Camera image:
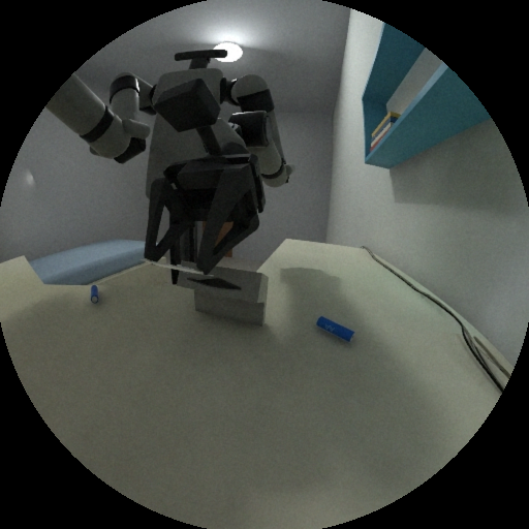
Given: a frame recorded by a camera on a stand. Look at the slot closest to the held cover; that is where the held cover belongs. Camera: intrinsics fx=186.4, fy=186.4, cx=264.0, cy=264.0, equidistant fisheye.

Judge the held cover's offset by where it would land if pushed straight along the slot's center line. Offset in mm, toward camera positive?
-12 mm
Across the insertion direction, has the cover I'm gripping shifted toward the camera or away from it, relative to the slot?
It has shifted away from the camera.
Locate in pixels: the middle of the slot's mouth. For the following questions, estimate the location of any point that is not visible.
(212, 281)
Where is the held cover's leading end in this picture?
(188, 270)
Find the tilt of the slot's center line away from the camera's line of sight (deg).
27 degrees
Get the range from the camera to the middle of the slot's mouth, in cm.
19.2 cm
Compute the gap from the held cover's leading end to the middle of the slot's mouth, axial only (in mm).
29 mm
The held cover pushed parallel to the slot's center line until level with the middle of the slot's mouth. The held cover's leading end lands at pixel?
(203, 274)
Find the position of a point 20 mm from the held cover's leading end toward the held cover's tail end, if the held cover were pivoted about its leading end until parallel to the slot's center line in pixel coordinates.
(175, 266)
